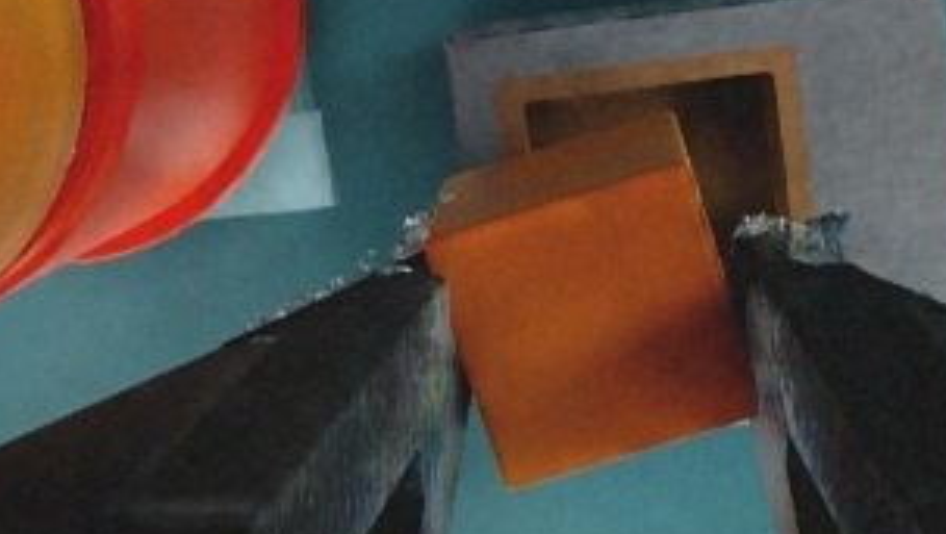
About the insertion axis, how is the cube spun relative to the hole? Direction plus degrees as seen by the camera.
CCW 10°

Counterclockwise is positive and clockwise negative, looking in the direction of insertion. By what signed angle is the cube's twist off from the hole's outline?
+10°

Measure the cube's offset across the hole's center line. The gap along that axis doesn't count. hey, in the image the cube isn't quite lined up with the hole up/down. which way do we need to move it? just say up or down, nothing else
up

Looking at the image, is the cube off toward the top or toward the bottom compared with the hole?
It's off toward the bottom of the image.

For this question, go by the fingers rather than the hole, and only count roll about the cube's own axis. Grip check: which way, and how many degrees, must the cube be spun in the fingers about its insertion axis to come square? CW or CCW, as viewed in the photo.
CW 15°

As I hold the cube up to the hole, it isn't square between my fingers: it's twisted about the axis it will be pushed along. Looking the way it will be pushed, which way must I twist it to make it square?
Clockwise

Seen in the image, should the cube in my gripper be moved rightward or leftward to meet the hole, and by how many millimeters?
Rightward, 7.6 mm

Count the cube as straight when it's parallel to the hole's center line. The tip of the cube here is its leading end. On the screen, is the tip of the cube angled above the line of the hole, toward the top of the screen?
Yes

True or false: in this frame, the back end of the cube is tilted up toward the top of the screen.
False
